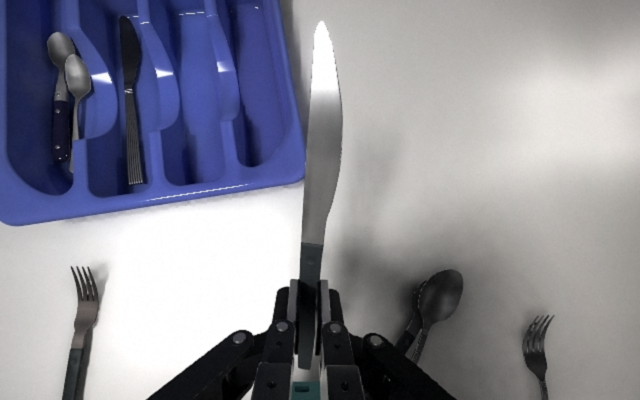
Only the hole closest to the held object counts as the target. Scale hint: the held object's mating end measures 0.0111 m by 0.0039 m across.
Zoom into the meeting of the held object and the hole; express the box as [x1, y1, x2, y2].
[260, 300, 360, 400]
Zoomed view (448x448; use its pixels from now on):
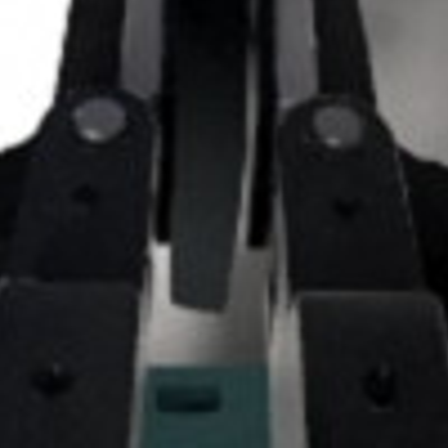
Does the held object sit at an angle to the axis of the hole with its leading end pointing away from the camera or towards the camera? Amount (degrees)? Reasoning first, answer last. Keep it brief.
If it were straight, the held object would be seen about 31° from end-on
It's seen about 32° from end-on
Its rear end leans 32 - 31 = 1° away from the camera, so its leading end points towards the camera
So: Towards, 1 degree
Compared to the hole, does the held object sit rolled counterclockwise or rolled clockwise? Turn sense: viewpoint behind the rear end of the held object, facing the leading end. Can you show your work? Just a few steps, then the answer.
Across its leading end, its midline runs from (170, 299) to (225, 309)
Matched to the hole, that would run from (170, 304) to (226, 304)
So it's rolled about 10° clockwise
So: Clockwise
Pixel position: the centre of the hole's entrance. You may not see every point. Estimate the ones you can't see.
(188, 400)
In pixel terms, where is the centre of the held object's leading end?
(198, 304)
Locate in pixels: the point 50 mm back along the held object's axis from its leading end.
(213, 92)
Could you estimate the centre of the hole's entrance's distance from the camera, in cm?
25.5 cm
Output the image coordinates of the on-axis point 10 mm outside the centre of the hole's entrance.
(190, 367)
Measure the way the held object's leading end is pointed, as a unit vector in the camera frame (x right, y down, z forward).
[-0.07, 0.91, 0.40]
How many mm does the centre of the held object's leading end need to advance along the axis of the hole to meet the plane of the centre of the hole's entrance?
29.6 mm
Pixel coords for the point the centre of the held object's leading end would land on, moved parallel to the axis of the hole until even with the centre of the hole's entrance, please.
(192, 404)
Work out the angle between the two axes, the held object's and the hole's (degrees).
2 degrees
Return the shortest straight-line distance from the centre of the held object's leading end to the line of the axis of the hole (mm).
1.0 mm
